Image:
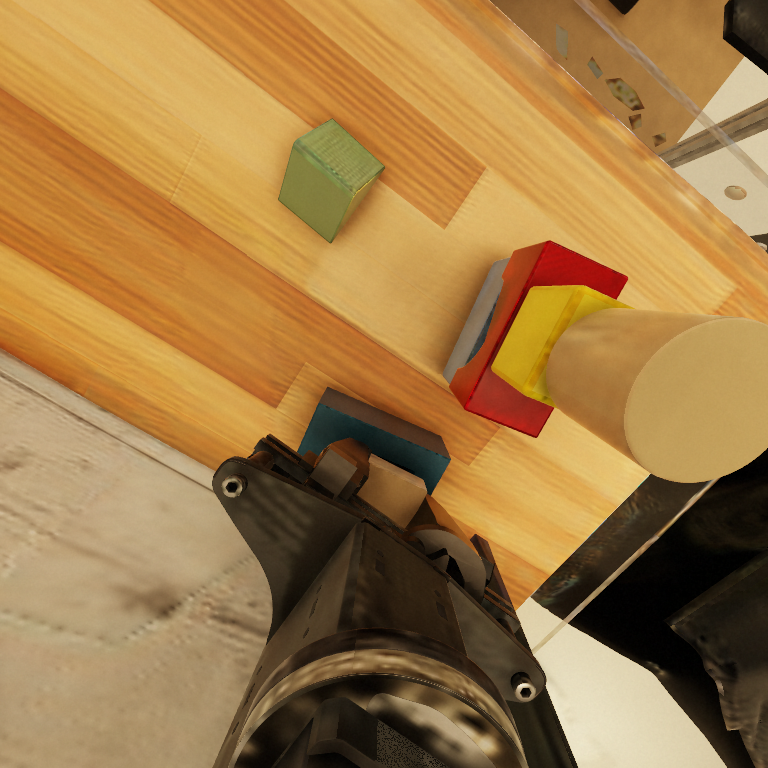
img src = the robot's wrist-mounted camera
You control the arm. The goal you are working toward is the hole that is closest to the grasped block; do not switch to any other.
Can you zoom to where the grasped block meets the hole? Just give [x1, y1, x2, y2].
[270, 410, 440, 580]
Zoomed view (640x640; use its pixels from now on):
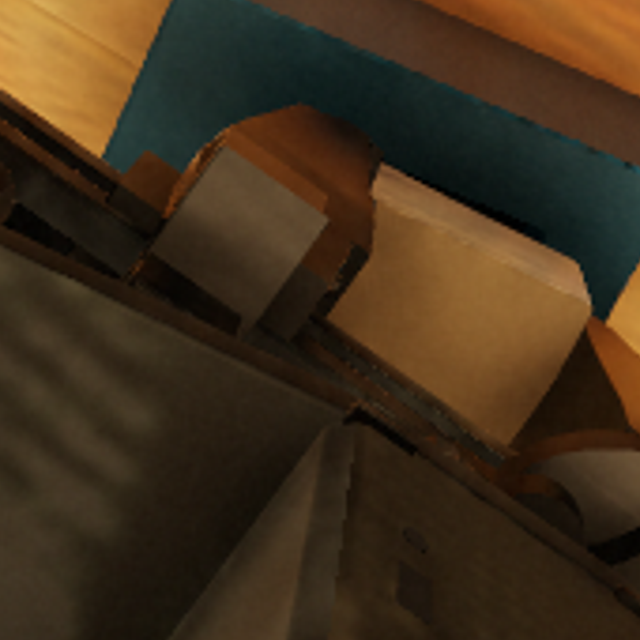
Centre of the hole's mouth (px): x=379, y=287
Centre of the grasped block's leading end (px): x=417, y=315
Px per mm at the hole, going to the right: 8.1
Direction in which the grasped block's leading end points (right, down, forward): [0.01, -0.07, 1.00]
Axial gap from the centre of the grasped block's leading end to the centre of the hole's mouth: 5 mm
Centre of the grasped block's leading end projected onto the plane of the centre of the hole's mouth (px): x=416, y=290
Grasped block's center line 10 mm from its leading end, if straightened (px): x=418, y=365
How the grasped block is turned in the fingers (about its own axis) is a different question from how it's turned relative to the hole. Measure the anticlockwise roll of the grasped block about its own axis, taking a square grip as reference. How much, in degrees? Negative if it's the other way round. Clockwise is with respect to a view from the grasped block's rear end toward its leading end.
8
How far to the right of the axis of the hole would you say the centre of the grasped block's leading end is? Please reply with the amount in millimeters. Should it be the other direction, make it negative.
5
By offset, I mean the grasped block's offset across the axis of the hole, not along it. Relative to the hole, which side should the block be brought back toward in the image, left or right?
Left
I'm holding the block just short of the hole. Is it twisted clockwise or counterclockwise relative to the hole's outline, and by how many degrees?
Clockwise, 2 degrees.
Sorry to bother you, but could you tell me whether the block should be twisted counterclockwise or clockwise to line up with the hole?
Counterclockwise
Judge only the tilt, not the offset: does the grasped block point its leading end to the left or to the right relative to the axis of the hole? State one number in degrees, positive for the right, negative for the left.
2
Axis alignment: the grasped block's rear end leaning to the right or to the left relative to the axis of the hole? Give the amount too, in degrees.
2° left
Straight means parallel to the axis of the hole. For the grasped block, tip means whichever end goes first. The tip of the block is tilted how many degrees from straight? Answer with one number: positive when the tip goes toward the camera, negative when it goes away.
-11°
